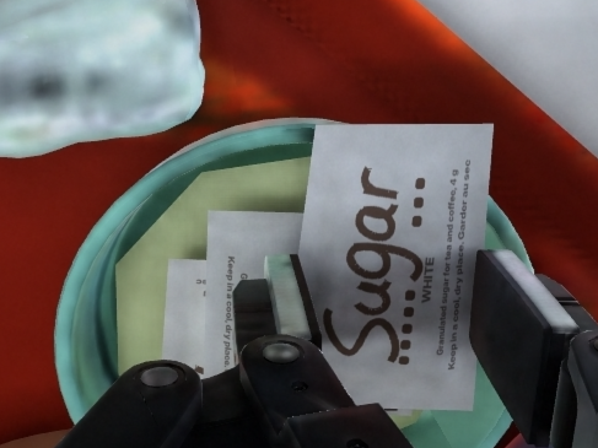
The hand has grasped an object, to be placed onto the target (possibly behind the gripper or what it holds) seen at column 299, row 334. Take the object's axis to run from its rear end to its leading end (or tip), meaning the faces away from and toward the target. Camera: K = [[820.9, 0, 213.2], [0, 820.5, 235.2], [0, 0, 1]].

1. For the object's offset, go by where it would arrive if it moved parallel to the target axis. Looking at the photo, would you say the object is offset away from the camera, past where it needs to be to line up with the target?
No

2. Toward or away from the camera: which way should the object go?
Away from the camera

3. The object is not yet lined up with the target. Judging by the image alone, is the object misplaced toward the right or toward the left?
Toward the right
